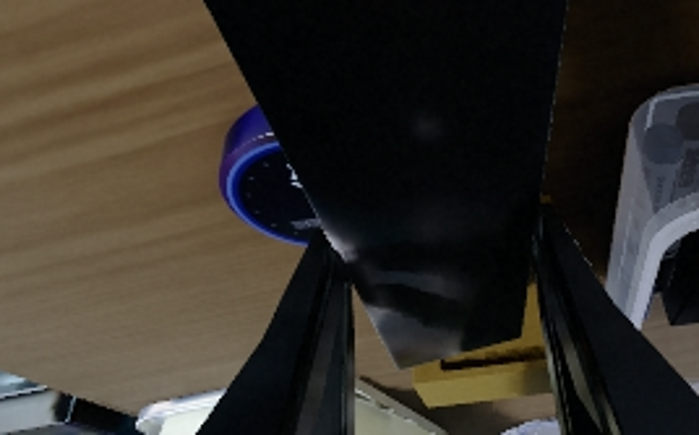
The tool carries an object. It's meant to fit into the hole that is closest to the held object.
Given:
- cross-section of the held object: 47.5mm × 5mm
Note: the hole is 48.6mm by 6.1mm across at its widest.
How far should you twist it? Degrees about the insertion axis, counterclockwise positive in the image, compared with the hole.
-10

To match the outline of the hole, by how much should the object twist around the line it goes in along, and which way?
Clockwise, 10°.

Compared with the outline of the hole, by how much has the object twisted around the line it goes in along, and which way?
Anticlockwise, 10°.

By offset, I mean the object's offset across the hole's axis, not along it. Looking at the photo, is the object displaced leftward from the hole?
Yes

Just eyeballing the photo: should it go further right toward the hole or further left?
It should go further right.

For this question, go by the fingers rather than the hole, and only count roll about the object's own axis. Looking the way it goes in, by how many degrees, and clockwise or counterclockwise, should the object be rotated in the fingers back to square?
It should be rotated 10° clockwise back to square.

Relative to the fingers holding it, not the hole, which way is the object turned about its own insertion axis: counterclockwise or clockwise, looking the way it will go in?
Counterclockwise

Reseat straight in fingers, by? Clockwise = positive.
+10°

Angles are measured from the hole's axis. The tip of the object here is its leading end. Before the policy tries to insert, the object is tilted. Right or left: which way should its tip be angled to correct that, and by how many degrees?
Right, 4 degrees

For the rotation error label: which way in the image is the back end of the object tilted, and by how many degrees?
Right, 4°

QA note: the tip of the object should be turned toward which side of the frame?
Right

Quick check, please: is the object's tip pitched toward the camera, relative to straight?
No

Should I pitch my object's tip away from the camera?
No.

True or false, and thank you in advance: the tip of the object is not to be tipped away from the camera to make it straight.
True
